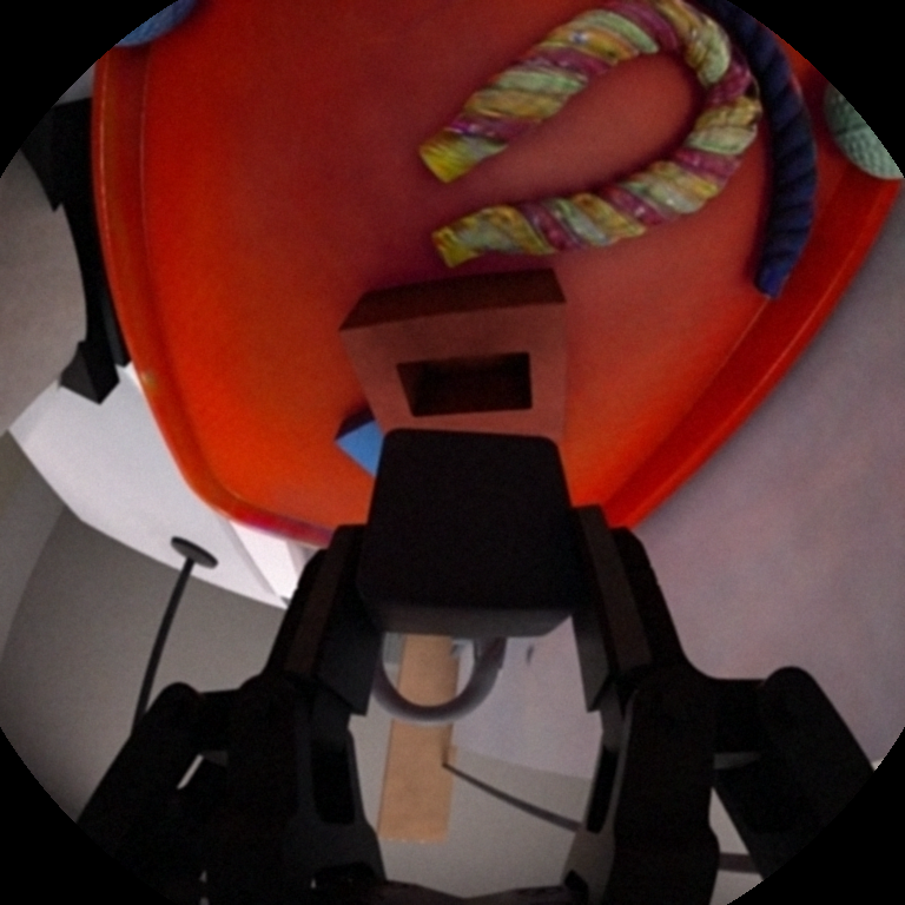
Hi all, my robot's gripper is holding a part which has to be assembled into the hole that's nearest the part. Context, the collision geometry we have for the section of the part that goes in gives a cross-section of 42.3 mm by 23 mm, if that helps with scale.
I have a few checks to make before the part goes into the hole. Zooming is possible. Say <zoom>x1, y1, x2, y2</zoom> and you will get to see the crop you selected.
<zoom>220, 300, 610, 690</zoom>
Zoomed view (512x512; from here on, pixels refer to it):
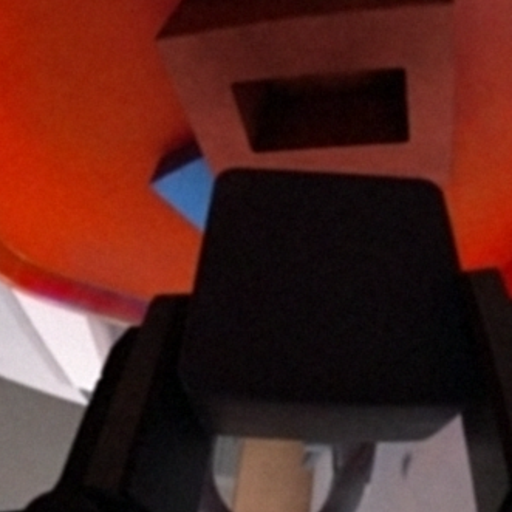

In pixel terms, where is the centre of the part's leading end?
(324, 210)

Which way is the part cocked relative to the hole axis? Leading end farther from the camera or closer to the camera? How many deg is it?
1.2 degrees farther

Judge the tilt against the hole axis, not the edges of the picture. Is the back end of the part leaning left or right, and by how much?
Right, 4.9°

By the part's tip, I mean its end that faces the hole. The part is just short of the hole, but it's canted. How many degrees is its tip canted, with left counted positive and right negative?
+4.9°

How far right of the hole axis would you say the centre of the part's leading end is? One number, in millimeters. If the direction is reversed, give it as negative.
2.8

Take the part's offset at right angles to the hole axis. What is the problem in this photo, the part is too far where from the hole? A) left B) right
B

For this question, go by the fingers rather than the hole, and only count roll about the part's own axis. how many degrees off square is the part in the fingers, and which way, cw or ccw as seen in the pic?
13.5° cw

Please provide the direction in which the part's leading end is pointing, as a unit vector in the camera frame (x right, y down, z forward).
[0.01, -0.74, 0.68]

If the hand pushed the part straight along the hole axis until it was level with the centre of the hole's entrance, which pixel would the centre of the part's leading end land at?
(334, 107)

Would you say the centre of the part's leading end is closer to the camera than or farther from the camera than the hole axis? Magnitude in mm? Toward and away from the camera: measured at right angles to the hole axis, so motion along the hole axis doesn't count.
2.3 mm closer

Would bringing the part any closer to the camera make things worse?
Yes

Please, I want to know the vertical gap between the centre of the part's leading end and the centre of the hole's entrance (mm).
33.7

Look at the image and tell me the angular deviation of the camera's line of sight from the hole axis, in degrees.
38.1

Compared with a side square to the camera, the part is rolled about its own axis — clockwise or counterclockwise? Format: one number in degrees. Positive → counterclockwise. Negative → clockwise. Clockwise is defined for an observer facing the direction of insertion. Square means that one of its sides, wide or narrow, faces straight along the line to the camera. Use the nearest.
-6.7

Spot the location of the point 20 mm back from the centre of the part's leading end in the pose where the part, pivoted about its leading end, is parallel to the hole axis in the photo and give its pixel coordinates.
(316, 297)

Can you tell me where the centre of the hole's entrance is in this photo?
(322, 113)

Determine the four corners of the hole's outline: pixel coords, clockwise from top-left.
(228, 83), (405, 65), (410, 142), (252, 153)

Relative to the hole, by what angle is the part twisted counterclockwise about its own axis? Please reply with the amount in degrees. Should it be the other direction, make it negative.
-14.7

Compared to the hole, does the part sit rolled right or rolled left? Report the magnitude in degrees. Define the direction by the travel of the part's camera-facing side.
14.7 degrees right
